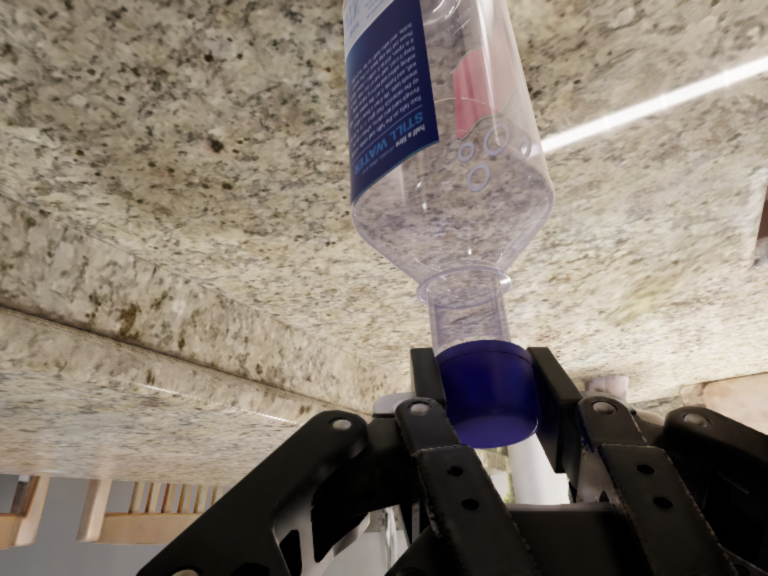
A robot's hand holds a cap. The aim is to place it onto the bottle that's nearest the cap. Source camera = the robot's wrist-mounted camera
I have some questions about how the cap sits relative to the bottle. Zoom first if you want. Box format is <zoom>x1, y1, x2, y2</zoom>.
<zoom>400, 290, 590, 480</zoom>
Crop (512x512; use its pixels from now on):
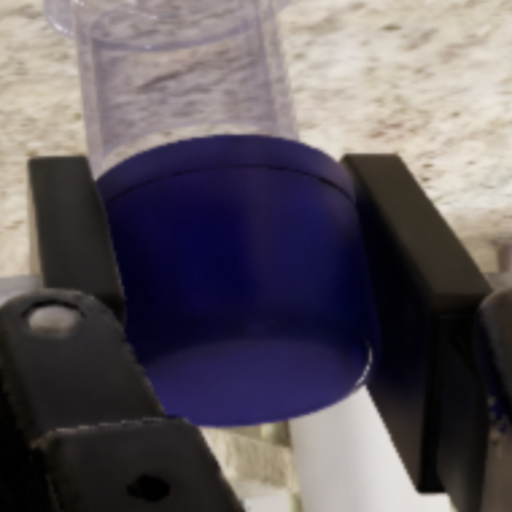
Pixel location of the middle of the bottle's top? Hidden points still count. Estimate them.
(193, 156)
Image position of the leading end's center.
(214, 202)
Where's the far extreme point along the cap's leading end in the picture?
(222, 261)
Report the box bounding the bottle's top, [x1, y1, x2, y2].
[89, 119, 301, 189]
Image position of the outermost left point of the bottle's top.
(88, 169)
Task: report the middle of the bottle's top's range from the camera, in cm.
17.0 cm
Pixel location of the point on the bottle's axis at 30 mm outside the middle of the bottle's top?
(231, 414)
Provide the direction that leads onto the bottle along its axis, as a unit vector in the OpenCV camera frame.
[-0.06, -0.90, 0.43]
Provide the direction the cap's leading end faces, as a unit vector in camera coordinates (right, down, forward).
[-0.01, -0.80, 0.60]
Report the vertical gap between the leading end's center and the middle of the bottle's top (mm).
6 mm
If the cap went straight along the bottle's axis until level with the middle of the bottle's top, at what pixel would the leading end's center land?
(207, 150)
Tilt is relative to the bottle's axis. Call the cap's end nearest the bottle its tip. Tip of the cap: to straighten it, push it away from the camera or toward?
Toward
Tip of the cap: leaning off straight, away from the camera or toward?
Away
